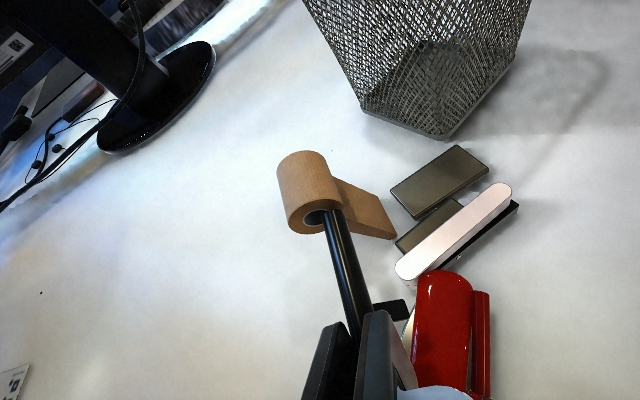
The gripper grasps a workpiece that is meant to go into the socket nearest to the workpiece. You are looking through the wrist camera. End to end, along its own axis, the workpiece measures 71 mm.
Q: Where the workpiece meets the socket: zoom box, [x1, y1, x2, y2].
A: [210, 150, 370, 310]
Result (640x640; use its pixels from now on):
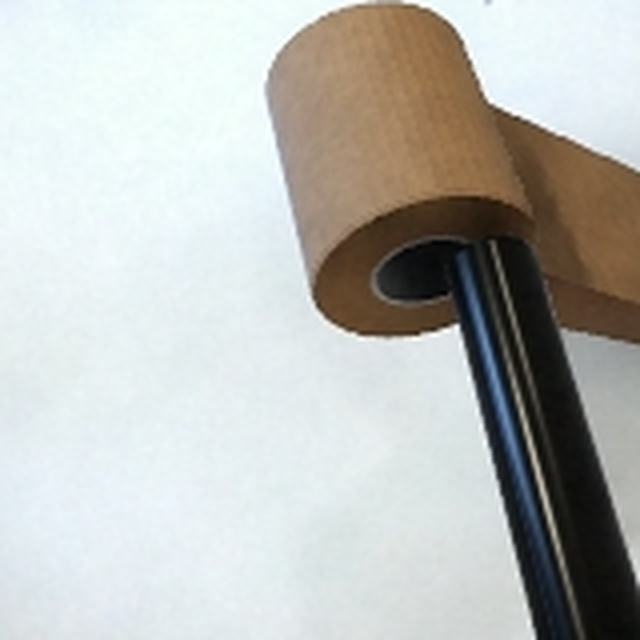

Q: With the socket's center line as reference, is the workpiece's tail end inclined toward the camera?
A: no

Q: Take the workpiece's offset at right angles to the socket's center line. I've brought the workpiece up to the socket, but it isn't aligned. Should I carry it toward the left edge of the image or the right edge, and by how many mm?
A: The left edge, 6 mm

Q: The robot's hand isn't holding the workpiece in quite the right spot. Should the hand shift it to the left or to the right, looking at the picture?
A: It should shift it to the left.

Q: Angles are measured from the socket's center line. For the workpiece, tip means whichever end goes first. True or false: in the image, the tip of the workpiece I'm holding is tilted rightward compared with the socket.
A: True

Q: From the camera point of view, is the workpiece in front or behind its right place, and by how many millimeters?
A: In front, 3 mm

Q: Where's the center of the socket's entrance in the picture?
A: [428, 272]

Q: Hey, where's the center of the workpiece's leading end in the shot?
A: [489, 258]

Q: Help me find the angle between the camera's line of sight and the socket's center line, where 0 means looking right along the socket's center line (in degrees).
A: 56

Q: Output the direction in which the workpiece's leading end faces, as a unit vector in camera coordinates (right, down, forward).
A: [-0.21, -0.81, 0.55]

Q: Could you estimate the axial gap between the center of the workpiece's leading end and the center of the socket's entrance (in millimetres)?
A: 3

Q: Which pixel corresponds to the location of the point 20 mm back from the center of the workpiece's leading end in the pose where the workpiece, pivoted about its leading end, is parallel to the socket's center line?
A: [557, 444]

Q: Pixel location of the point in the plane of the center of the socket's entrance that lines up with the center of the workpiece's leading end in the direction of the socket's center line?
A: [480, 233]

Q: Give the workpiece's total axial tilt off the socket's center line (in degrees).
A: 5
